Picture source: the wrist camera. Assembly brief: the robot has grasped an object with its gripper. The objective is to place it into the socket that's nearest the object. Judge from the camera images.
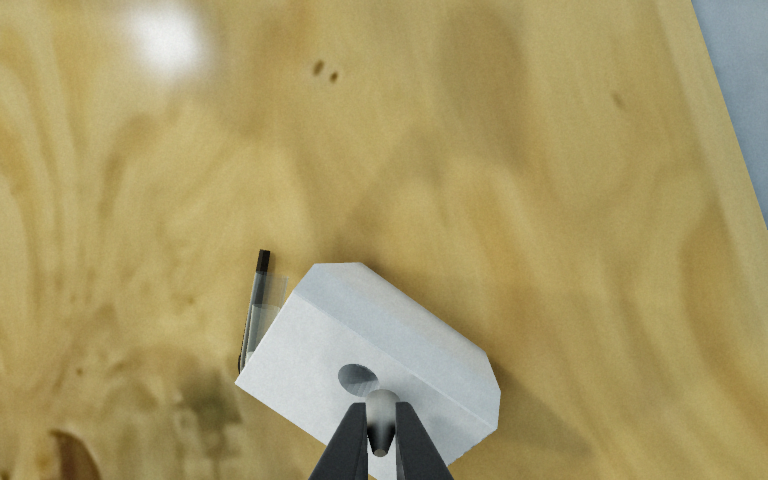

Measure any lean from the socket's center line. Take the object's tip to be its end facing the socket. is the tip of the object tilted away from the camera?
yes
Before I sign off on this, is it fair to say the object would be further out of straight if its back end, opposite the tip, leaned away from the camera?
No
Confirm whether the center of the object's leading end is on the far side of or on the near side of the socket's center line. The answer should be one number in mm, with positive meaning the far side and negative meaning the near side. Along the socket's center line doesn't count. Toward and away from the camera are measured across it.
2.4
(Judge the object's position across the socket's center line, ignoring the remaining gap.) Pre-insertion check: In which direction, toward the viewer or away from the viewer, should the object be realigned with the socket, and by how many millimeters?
Toward the viewer, 2.4 mm
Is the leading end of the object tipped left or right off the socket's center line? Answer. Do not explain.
Left
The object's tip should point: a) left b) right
b
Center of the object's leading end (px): (382, 403)
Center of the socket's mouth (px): (358, 380)
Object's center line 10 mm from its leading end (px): (380, 436)
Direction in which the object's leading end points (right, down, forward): [0.03, -0.41, 0.91]
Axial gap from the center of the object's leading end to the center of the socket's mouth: 1.2 mm
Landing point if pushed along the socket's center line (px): (383, 399)
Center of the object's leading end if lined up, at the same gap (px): (356, 384)
